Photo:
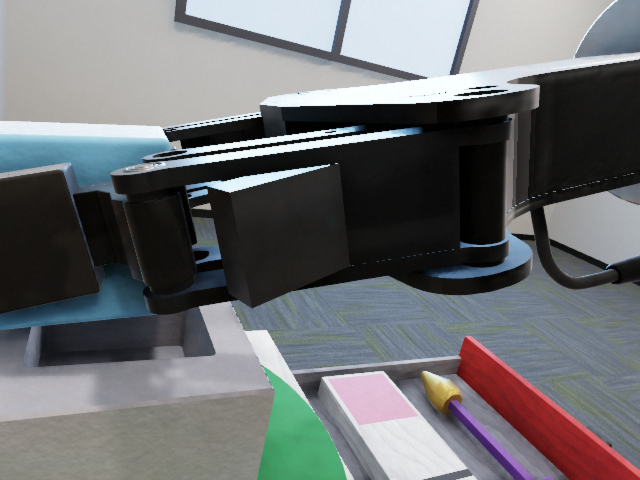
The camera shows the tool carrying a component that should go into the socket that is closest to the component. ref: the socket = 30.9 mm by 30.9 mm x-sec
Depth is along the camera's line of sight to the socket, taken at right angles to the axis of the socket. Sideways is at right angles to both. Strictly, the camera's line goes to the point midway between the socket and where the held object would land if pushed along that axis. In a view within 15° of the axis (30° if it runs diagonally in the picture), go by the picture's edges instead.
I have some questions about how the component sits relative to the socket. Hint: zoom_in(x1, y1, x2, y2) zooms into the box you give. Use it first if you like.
zoom_in(0, 90, 380, 470)
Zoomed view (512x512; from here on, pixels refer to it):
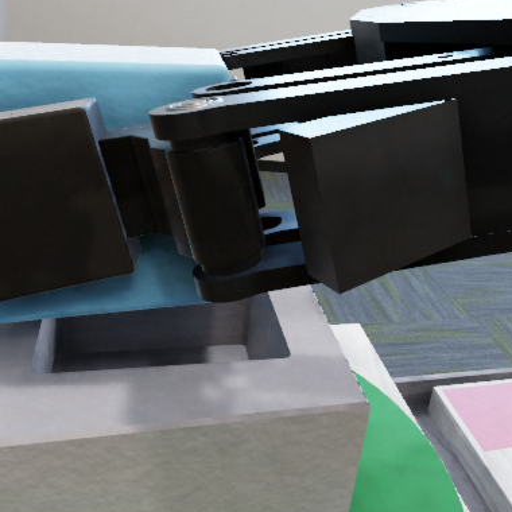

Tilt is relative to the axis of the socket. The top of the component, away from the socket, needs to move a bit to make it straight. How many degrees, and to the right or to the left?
7° to the right

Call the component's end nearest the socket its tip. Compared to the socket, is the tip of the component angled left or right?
Right.

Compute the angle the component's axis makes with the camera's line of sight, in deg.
68

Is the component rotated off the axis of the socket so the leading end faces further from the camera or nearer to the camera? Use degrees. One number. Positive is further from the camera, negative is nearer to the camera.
-5

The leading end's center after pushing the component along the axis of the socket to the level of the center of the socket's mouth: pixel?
(118, 303)

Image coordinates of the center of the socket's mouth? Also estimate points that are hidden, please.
(166, 304)

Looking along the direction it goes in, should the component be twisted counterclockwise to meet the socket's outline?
Yes.

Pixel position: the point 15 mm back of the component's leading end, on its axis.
(111, 165)

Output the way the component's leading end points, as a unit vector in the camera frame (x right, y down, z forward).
[-0.06, 0.96, 0.29]

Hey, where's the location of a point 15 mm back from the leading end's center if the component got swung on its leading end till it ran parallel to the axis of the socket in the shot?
(126, 168)
